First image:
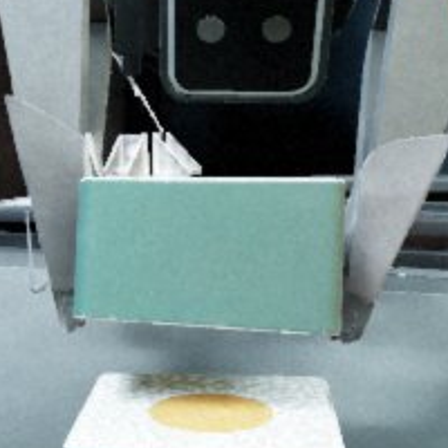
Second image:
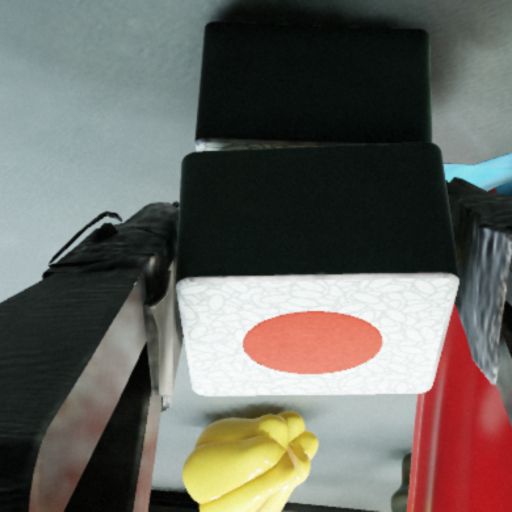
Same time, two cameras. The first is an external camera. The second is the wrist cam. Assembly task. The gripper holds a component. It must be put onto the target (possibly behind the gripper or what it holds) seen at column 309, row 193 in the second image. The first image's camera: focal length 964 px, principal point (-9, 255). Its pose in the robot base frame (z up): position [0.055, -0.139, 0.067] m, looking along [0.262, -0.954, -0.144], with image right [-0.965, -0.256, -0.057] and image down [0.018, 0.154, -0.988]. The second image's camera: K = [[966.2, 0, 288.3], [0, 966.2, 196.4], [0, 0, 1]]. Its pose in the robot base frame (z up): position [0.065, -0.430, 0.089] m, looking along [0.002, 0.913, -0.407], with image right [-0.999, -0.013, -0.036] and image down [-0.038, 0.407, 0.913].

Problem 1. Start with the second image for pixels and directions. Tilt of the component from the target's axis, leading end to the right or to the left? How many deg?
4 degrees left
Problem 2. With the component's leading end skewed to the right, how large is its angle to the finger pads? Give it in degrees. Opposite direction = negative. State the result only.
+1
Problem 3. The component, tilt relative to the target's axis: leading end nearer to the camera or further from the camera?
Further
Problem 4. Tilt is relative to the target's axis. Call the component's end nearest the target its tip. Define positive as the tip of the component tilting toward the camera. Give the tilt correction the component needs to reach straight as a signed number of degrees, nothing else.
11
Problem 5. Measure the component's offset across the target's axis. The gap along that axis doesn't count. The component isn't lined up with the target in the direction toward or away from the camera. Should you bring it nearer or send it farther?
Farther
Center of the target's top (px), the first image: (205, 407)
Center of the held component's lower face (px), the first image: (204, 323)
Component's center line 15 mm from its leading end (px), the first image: (209, 229)
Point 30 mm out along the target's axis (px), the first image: (199, 205)
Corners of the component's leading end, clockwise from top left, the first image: (70, 318), (102, 312), (317, 327), (342, 337)
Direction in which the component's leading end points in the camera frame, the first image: [-0.06, 1.00, -0.02]
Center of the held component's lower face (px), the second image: (307, 218)
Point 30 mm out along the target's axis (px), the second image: (304, 367)
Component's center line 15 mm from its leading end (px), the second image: (312, 304)
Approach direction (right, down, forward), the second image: [0.04, -0.91, 0.41]
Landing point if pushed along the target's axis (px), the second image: (309, 160)
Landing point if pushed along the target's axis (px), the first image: (205, 383)
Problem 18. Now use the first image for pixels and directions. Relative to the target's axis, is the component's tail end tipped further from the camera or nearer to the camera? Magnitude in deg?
11 degrees further
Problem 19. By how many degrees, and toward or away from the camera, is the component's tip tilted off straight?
11 degrees, toward the camera.
